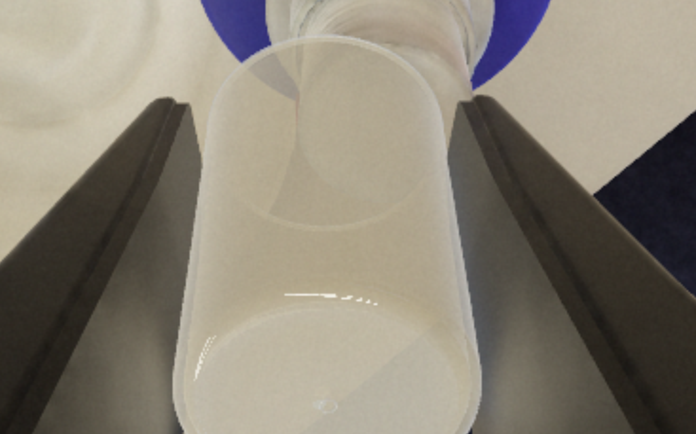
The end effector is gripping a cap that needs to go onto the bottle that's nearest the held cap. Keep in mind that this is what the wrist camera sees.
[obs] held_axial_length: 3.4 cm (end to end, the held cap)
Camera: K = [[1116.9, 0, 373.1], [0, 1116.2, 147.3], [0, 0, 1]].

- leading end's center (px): (325, 138)
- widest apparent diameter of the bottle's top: 180 px
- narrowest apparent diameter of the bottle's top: 159 px
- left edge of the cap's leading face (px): (207, 142)
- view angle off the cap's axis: 34°
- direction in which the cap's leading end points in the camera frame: [-0.04, -0.56, 0.83]
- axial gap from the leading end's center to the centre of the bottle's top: 1.6 mm
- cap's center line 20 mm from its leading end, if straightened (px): (323, 259)
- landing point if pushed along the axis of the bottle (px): (325, 130)

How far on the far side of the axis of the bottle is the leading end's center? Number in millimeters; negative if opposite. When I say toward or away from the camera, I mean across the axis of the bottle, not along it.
-0.2

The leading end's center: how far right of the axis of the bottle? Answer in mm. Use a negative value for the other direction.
-5.9

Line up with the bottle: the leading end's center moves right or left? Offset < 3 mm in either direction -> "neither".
right

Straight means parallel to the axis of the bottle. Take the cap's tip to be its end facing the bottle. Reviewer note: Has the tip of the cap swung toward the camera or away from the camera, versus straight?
The tip has swung 5° toward the camera.

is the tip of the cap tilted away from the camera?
no
